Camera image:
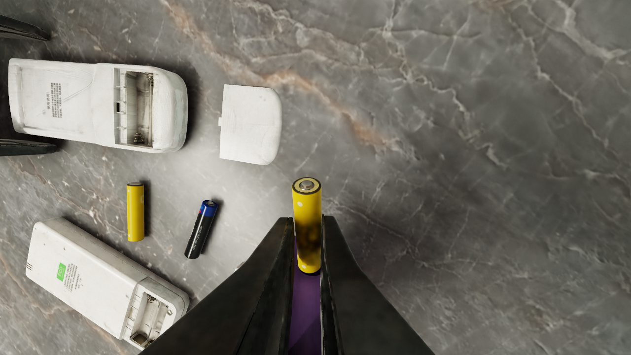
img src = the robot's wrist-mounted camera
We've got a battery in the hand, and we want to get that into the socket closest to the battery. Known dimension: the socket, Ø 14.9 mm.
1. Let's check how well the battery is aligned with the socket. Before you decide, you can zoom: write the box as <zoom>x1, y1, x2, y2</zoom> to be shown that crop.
<zoom>250, 190, 370, 310</zoom>
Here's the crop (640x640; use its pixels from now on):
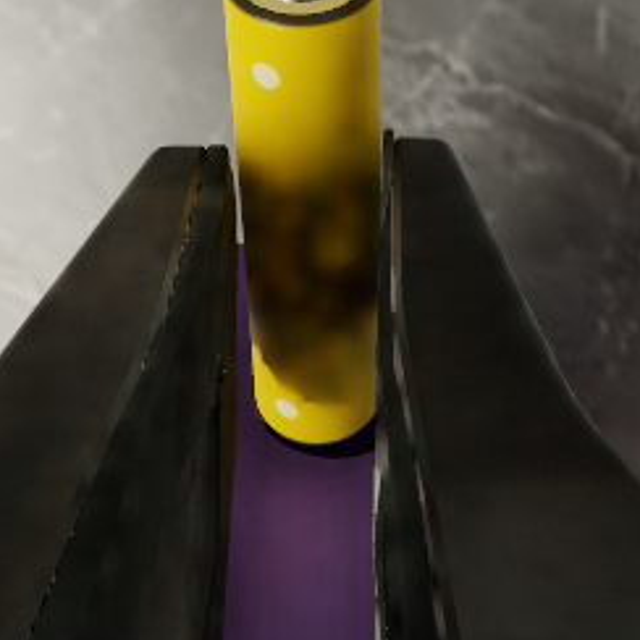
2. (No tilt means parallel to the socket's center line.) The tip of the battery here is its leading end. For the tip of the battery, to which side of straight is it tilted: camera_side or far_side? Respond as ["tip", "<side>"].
["tip", "camera_side"]
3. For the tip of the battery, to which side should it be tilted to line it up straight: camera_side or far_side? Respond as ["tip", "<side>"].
["tip", "far_side"]
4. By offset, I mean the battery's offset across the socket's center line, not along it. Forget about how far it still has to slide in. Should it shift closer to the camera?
No
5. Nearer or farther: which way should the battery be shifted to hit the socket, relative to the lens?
Farther
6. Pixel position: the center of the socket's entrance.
[336, 379]
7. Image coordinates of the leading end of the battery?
[319, 399]
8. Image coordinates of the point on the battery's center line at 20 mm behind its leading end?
[311, 224]
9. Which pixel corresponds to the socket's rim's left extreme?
[247, 382]
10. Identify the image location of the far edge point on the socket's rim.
[334, 307]
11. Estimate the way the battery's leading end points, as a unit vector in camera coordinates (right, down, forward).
[0.01, 0.82, 0.57]
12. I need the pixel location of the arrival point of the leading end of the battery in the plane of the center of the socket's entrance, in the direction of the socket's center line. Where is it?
[319, 417]
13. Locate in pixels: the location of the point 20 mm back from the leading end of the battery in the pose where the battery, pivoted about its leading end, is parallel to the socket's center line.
[312, 230]
